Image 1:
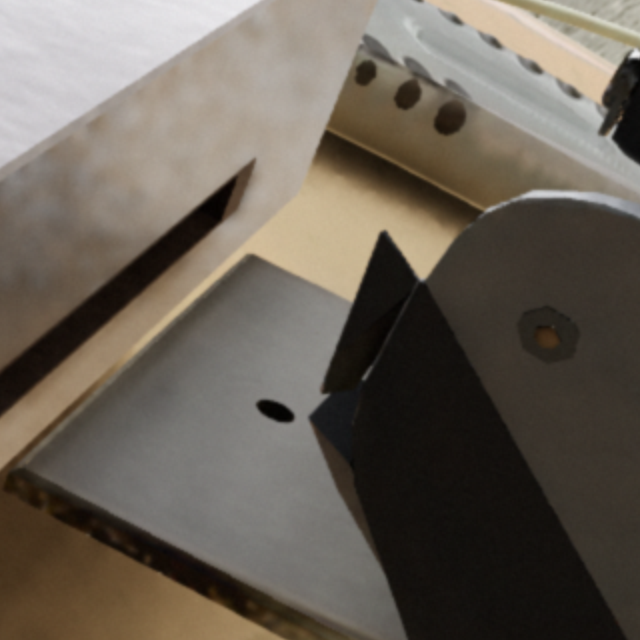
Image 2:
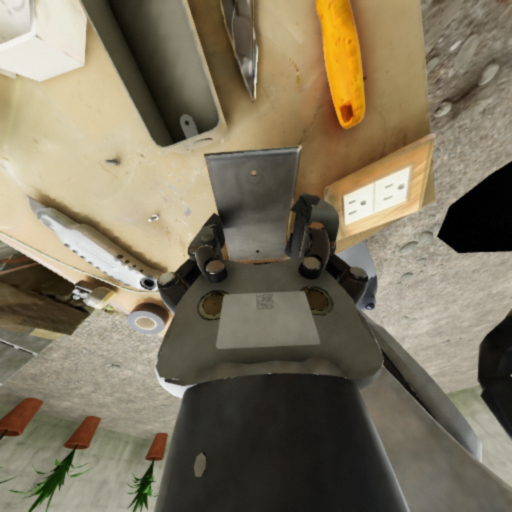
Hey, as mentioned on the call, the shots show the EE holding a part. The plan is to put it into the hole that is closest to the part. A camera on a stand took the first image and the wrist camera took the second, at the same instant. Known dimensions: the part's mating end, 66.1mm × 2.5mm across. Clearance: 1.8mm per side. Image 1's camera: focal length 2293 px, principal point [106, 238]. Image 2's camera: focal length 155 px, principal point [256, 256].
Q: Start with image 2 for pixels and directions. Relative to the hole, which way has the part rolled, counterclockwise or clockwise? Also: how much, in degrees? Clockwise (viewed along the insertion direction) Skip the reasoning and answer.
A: 1 deg clockwise

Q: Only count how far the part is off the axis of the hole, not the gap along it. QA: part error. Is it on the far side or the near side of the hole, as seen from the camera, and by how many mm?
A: Far side, 5.4 mm

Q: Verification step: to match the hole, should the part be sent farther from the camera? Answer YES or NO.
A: NO

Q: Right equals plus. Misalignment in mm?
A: -2.8 mm

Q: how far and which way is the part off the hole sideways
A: 2.8 mm left

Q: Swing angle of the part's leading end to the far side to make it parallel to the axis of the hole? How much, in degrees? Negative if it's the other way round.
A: 0

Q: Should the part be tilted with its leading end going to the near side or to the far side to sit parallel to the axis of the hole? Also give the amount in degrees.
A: 0 deg
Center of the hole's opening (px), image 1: [114, 296]
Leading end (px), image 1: [139, 353]
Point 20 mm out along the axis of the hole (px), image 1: [299, 389]
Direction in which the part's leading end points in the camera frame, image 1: [-0.87, -0.44, 0.23]
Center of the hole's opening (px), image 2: [260, 264]
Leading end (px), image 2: [257, 259]
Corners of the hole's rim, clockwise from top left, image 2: [230, 265], [289, 260], [290, 264], [230, 269]
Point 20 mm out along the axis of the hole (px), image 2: [260, 253]
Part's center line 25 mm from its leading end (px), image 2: [257, 243]
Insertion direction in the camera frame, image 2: [0.04, 0.69, 0.73]
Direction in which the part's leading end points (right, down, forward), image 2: [0.03, 0.69, 0.72]
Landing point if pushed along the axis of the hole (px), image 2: [257, 261]
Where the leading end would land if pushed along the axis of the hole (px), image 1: [105, 335]

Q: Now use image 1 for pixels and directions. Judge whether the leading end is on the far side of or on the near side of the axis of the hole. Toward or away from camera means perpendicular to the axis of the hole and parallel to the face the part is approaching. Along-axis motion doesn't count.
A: Far side
